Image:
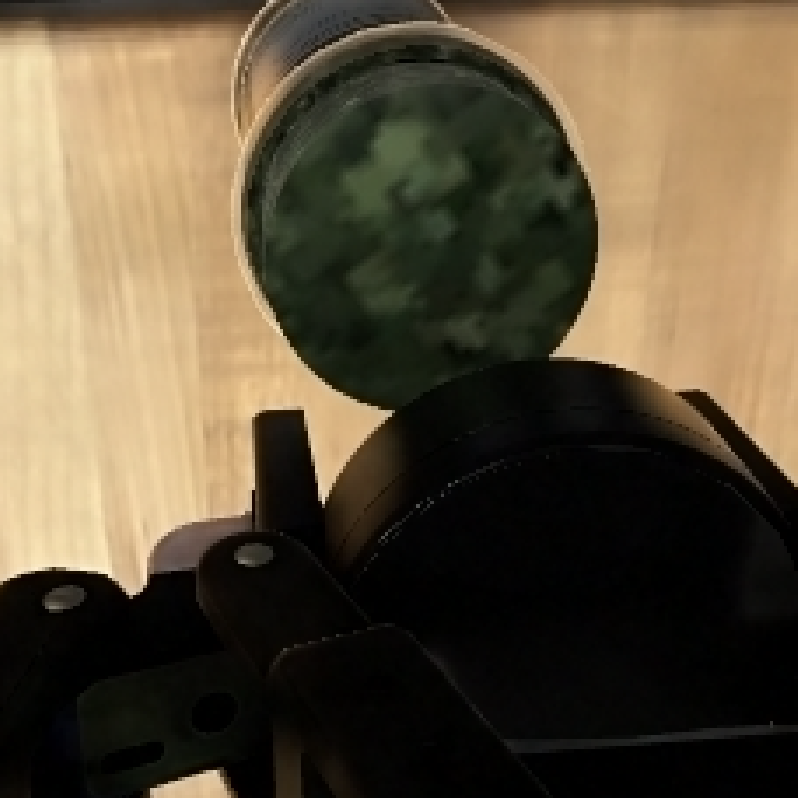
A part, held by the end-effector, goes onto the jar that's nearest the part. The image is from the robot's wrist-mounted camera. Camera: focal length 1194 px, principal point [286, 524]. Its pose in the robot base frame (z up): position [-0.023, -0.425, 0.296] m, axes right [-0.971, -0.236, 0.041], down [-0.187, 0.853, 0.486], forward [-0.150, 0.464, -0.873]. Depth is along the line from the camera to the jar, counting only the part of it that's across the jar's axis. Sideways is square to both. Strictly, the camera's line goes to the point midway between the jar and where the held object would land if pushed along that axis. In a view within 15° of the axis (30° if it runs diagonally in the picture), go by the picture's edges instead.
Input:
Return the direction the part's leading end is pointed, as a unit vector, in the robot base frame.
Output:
[0.00, 0.00, -1.00]
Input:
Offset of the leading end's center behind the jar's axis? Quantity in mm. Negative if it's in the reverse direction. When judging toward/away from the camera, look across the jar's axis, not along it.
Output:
28.1
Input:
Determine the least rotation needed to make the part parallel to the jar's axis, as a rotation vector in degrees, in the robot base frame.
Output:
[0, 0, 0]
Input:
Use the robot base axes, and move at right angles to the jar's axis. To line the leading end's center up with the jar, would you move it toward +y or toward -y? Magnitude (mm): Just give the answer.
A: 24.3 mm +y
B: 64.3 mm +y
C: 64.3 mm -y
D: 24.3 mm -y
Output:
D
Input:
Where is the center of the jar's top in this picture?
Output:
[432, 259]
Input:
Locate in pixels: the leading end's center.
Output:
[527, 560]
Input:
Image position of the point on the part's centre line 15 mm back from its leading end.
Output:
[557, 633]
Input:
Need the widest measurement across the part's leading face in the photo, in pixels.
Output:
441 px
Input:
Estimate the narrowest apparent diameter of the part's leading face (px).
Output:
364 px
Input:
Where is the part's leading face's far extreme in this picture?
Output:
[597, 712]
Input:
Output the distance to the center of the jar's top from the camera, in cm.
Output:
15.2 cm
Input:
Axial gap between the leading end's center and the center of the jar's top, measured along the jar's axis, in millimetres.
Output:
27.3 mm
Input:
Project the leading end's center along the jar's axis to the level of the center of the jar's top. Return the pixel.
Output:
[483, 456]
